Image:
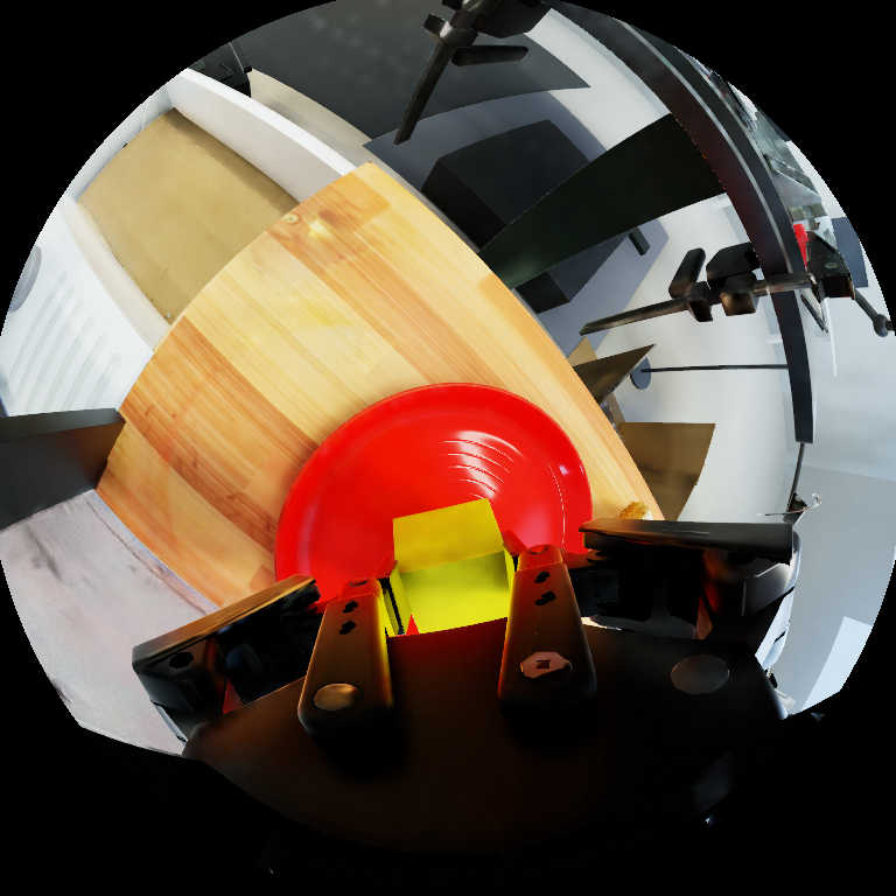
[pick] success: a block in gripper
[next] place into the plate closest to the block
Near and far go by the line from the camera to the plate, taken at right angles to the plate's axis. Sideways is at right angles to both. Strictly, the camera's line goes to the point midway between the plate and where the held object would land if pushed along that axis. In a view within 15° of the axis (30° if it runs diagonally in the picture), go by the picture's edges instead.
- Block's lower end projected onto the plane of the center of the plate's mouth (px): (439, 536)
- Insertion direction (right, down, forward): [-0.35, -0.10, 0.93]
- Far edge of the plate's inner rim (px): (535, 641)
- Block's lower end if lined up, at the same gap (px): (474, 580)
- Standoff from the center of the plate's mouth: 13.5 mm
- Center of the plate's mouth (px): (462, 568)

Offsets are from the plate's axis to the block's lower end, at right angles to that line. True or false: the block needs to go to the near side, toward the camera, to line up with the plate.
False

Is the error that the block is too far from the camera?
No

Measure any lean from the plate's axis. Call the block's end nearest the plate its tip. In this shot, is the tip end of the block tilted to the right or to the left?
It's tilted to the right.

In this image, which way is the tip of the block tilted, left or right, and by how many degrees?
Right, 18 degrees

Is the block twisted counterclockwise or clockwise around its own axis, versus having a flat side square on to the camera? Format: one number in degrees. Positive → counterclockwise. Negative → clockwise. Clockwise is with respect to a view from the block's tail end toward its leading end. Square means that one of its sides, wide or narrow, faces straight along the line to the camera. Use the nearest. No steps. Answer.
3
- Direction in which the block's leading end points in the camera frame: [-0.09, -0.27, 0.96]
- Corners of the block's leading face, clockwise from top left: (392, 518), (487, 497), (499, 569), (416, 588)
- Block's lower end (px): (449, 546)
